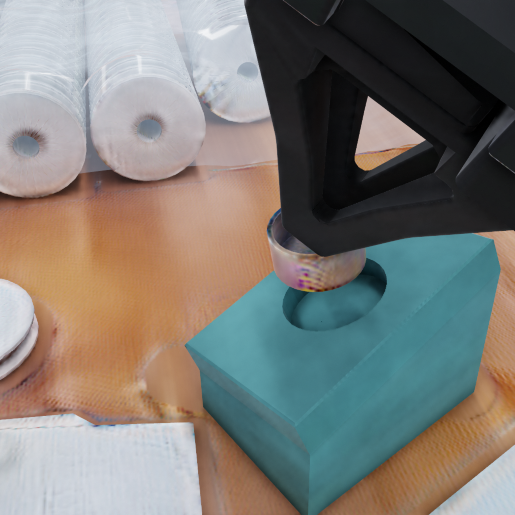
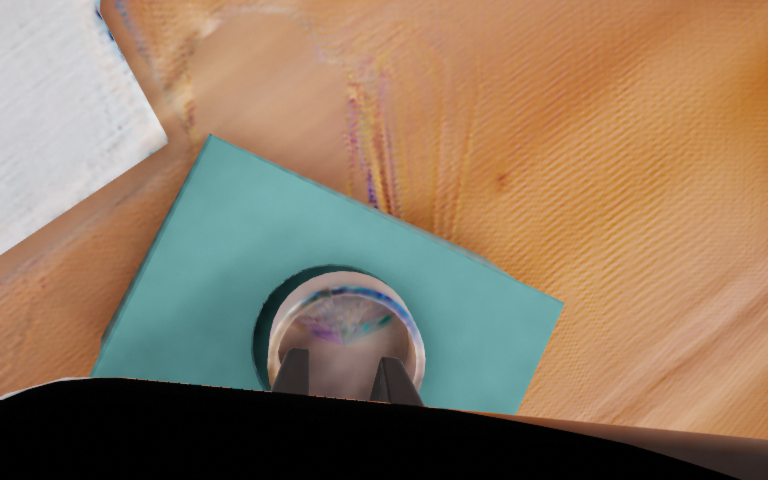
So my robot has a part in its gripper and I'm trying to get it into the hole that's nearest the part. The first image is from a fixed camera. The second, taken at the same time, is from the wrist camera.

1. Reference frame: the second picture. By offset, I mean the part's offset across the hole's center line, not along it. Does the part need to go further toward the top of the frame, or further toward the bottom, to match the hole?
Further toward the bottom

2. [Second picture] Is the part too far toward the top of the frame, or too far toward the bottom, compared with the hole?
Too far toward the top

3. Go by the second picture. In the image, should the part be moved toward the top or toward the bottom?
Bottom

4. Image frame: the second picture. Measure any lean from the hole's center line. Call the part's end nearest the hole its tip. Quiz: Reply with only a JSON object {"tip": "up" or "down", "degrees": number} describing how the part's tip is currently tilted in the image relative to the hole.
{"tip": "up", "degrees": 14}

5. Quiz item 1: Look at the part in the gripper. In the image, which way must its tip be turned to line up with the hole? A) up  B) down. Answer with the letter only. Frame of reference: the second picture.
B

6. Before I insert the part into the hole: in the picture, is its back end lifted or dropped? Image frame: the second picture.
Dropped

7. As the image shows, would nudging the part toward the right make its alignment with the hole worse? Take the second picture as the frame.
Yes
